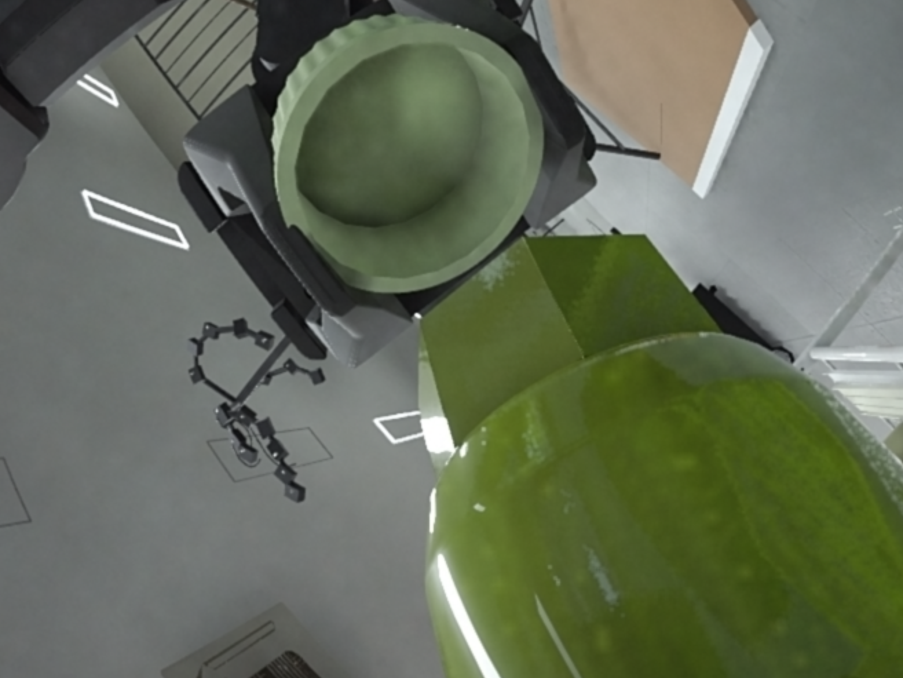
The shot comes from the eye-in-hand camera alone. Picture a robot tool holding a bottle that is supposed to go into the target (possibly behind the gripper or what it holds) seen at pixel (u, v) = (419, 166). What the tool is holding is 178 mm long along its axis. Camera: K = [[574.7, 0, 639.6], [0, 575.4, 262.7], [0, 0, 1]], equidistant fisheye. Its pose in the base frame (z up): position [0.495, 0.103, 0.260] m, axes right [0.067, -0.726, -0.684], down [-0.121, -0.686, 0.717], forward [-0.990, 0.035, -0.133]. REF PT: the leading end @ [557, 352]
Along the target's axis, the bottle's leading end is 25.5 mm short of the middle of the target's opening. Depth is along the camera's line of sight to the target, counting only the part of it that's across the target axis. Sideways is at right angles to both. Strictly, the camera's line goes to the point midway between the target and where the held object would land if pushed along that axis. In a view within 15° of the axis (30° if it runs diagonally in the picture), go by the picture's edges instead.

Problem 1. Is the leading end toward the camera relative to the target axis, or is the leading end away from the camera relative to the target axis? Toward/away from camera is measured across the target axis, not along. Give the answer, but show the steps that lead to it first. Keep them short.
Leading end at [557, 352], target at [419, 166]
Gap along the axis ≈ 25.5 mm
Pushed straight in, it lands at [448, 229]
Its miss has a component of 66.4 px away from the camera
Scale that way ≈ 7.27 px/mm
Offset = 66.4 / 7.27 = 9.1 mm
Answer: Away
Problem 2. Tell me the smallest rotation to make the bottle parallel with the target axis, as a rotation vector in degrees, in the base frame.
[10, 8, -3]
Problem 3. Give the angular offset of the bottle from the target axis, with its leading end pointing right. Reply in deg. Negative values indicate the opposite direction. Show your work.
Leading end at [557, 352]
20 mm back along its center line: [657, 544]
If it were straight, that would be at [710, 508]
The difference has a component of 61.6 px left
At about 14.1 px/mm, that's 61.6 / 14.1 = 4.4 mm
Its tail end leans asin(4.4 / 20) = 13° that way, so its leading end points right
Answer: 13
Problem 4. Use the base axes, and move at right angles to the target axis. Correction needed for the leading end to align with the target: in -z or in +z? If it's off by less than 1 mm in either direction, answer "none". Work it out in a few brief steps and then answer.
Move right ≈ 2.2 mm, along [-0.06, -0.04, -1.00]
Move away from the camera ≈ -9.1 mm, along [-0.79, -0.61, 0.07]
z: 2.2 × -1.0 + -9.1 × 0.07 = -2.8 mm
Answer: -z
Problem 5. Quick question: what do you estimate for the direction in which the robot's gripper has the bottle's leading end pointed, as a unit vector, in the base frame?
[-0.64, 0.74, -0.21]
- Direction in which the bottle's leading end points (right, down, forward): [-0.43, -0.58, 0.69]
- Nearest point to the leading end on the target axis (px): [525, 279]
